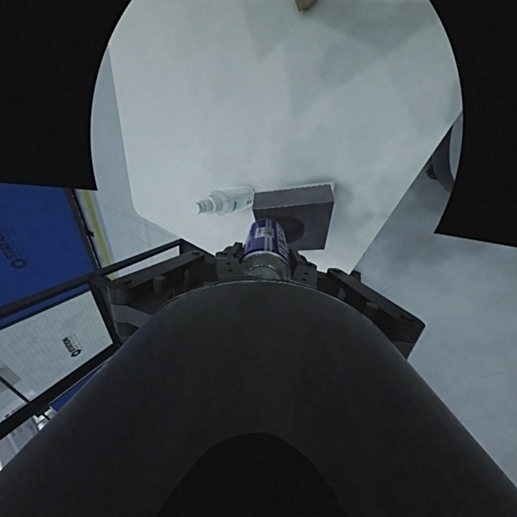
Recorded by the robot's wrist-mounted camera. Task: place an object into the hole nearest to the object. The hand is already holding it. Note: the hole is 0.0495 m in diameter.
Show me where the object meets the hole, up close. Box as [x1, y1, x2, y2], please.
[200, 190, 340, 330]
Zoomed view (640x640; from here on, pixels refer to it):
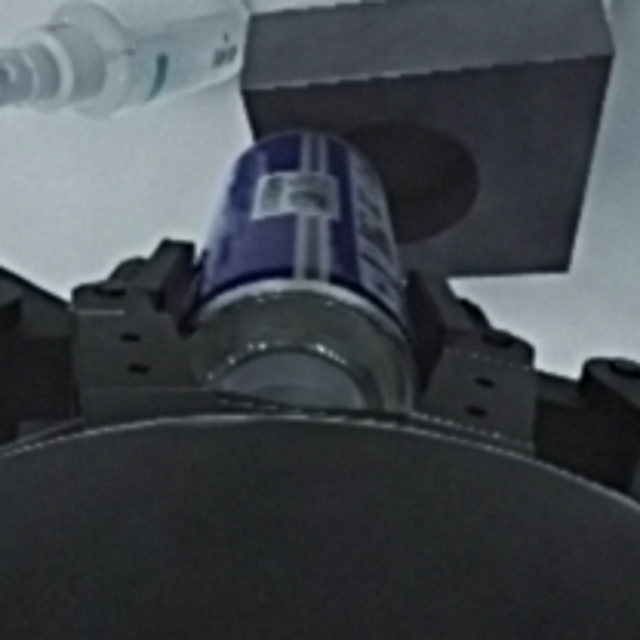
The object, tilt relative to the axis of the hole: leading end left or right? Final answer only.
left
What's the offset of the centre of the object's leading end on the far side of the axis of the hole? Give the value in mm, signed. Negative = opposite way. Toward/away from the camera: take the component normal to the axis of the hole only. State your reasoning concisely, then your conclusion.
Leading end at (301, 209), hole at (389, 189)
Gap along the axis ≈ 13.0 mm
Pushed straight in, it lands at (303, 174)
Its miss has a component of 14.6 px toward the camera
Scale that way ≈ 2.5 px/mm
Offset = 14.6 / 2.5 = 5.8 mm
Final answer: -5.8
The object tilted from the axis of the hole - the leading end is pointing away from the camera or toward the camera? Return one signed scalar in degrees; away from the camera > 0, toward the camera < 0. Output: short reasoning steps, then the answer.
If it were straight, the object would be seen about 48° from end-on
It's seen about 21° from end-on
Its tail end leans 48 - 21 = 27° toward the camera, so its leading end points away from the camera
Final answer: 27
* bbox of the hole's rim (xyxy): [302, 123, 480, 244]
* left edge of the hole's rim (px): (301, 188)
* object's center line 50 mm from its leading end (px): (296, 295)
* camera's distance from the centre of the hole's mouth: 22.7 cm
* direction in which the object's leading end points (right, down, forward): [0.06, -0.48, 0.87]
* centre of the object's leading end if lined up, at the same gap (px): (390, 224)
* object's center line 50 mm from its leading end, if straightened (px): (290, 369)
